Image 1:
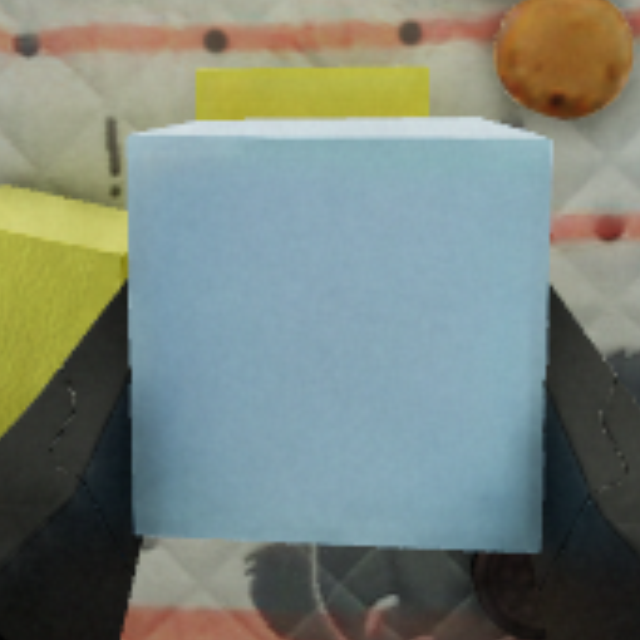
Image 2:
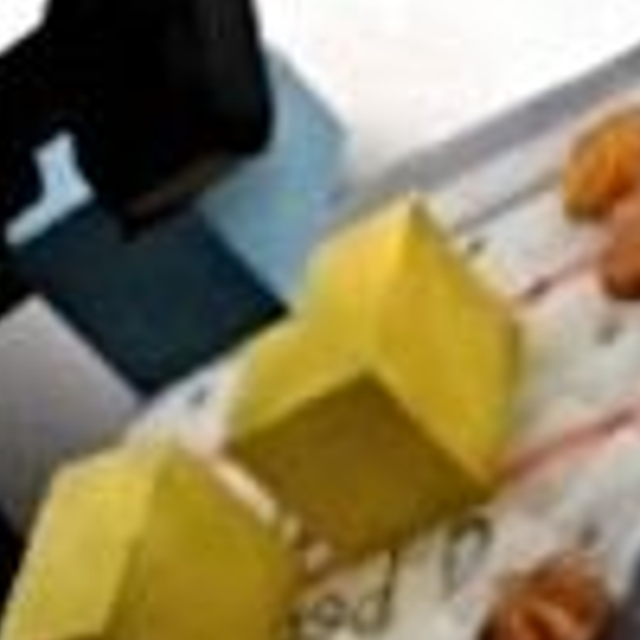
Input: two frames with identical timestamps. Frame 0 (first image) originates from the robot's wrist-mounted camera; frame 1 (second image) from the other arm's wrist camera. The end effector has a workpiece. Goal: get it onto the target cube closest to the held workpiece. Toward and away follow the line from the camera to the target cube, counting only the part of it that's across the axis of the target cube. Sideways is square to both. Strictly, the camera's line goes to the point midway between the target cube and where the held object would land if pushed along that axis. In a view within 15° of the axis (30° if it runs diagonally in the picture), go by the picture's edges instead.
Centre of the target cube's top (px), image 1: x=311, y=182
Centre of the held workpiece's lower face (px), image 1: x=338, y=257
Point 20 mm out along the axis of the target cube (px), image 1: x=308, y=190
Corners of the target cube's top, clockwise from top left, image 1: x=192, y=66, x=431, y=65, x=429, y=298, x=195, y=296
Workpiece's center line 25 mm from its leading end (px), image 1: x=337, y=286
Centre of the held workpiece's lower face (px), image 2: x=245, y=265
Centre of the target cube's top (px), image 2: x=313, y=319
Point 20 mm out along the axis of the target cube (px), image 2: x=269, y=271
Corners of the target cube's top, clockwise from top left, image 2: x=262, y=275, x=415, y=191, x=371, y=367, x=215, y=451
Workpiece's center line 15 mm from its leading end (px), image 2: x=210, y=229
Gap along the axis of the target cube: 34.0 mm
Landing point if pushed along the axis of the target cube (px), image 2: x=322, y=347
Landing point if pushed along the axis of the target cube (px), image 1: x=339, y=232
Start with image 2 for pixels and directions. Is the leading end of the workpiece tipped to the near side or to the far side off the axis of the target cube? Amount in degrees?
1 degree to the far side
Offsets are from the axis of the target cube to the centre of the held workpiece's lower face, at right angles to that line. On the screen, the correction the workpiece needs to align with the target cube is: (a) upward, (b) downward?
(a) upward
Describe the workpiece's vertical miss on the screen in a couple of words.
Too far down
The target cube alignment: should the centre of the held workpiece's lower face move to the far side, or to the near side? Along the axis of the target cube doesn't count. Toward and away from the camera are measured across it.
Far side
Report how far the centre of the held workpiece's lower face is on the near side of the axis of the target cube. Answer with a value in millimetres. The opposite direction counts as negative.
14.5
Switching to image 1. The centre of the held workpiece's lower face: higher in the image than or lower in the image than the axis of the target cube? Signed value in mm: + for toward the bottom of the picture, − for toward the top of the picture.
13.1
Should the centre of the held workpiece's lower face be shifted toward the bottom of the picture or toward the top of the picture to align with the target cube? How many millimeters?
13.1 mm up
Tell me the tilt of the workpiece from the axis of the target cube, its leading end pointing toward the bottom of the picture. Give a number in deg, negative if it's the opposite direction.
-1
